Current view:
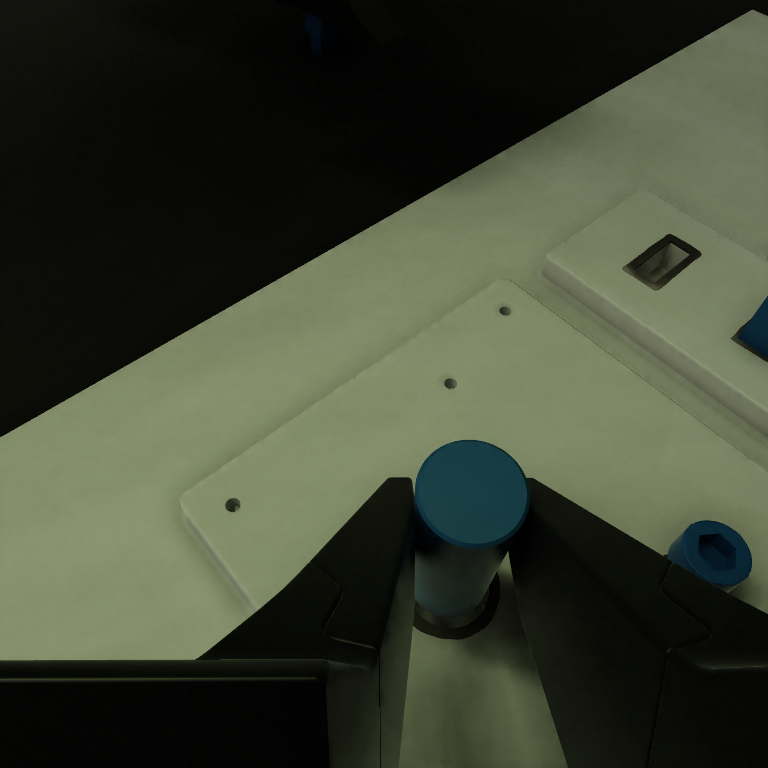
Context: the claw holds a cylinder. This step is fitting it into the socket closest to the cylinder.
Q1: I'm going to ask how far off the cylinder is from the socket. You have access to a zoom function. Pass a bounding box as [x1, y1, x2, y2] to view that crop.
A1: [280, 370, 620, 710]
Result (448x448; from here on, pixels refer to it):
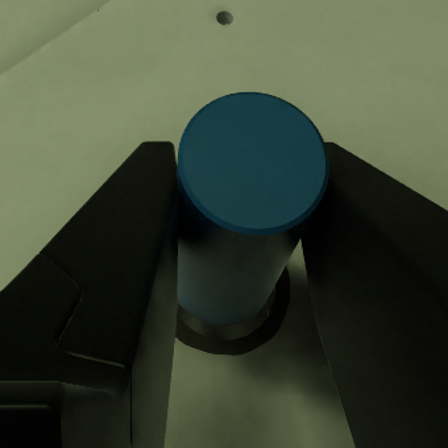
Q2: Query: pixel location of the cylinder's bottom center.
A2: (220, 272)
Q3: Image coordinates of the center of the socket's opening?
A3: (221, 284)
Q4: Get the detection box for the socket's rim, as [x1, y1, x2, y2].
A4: [168, 233, 274, 339]
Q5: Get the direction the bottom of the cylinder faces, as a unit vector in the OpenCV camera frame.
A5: [0.01, 0.50, 0.86]
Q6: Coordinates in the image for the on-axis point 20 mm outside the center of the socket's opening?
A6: (235, 237)
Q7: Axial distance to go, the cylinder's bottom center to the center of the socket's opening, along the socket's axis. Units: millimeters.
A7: 4.6 mm
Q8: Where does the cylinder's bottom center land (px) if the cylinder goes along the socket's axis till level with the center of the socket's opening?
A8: (217, 282)
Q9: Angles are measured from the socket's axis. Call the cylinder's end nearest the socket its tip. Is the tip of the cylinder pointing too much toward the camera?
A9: No
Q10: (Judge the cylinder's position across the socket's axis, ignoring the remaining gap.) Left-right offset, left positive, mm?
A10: 0.6 mm
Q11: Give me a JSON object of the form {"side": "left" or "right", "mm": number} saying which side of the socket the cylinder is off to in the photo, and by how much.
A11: {"side": "left", "mm": 0.6}
